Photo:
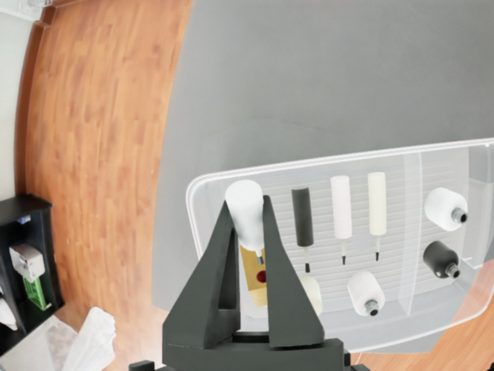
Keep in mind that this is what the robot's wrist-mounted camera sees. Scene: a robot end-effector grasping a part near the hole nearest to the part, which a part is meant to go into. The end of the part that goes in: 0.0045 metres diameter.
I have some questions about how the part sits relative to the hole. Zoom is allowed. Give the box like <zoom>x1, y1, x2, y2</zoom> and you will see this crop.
<zoom>220, 220, 320, 320</zoom>
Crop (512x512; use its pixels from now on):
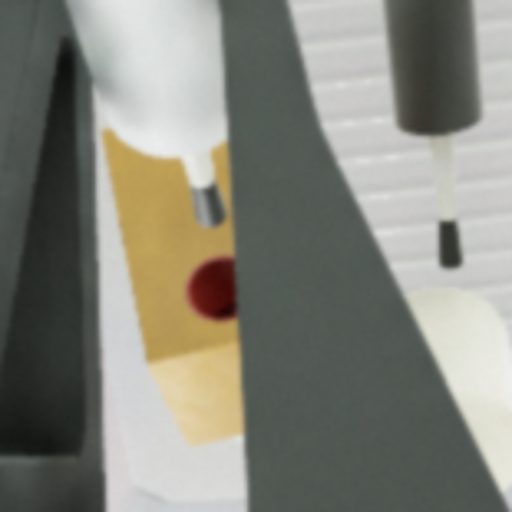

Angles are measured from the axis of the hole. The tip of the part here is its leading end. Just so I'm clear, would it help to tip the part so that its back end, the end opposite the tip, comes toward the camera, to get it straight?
No

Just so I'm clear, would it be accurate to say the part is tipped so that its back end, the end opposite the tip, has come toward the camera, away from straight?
Yes

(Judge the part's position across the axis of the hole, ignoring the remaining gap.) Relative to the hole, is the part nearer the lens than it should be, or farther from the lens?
Farther

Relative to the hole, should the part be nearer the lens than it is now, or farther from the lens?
Nearer

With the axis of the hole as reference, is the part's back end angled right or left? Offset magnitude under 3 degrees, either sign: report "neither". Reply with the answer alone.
neither

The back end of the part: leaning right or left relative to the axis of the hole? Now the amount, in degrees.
Right, 1.4 degrees
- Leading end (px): (211, 214)
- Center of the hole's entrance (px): (222, 288)
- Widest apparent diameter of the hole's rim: 69 px
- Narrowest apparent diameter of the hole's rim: 59 px
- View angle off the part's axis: 29.6 degrees
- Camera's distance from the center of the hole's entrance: 19.6 cm
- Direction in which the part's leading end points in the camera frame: [0.17, 0.71, 0.68]
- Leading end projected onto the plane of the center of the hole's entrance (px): (229, 271)
